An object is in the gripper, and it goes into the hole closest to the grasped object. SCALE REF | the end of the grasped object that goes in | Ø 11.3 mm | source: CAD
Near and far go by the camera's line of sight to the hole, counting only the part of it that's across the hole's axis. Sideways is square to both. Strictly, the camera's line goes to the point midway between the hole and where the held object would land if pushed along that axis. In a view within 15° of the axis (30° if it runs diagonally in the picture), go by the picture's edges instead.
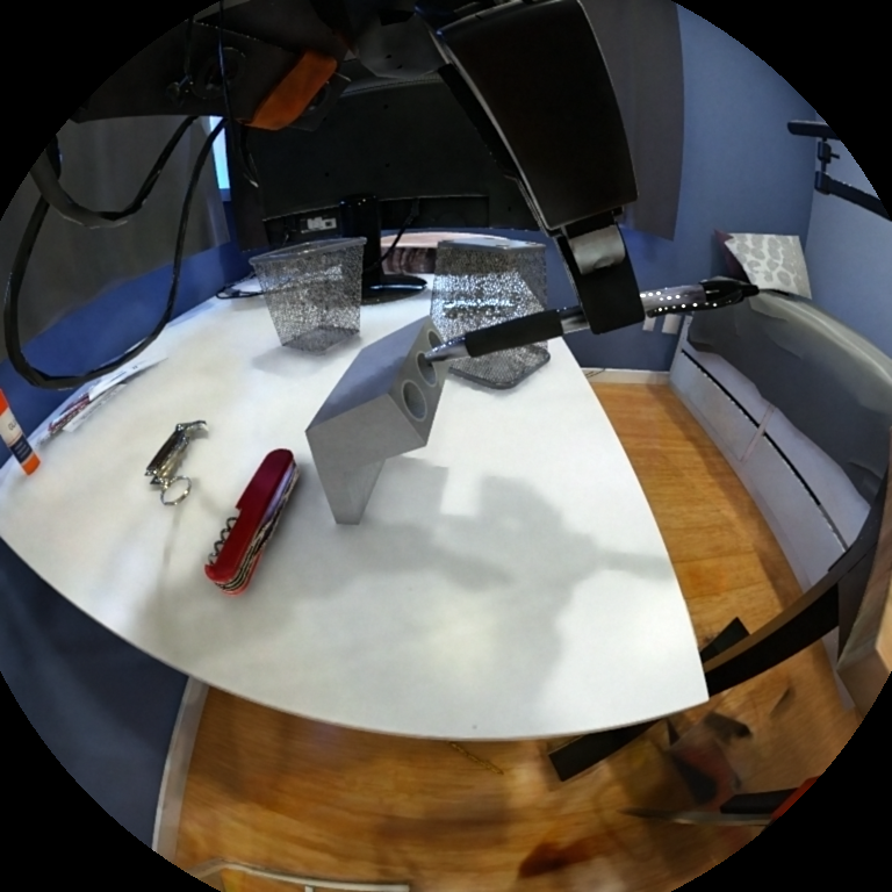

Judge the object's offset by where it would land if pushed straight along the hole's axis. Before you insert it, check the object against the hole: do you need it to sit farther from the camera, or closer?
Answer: Closer
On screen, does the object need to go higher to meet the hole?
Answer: No
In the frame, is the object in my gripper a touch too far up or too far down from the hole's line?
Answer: up
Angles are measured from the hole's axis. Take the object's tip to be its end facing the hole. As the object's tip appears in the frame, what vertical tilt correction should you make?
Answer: Tip tilted down
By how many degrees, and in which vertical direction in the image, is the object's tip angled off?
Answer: 7° up
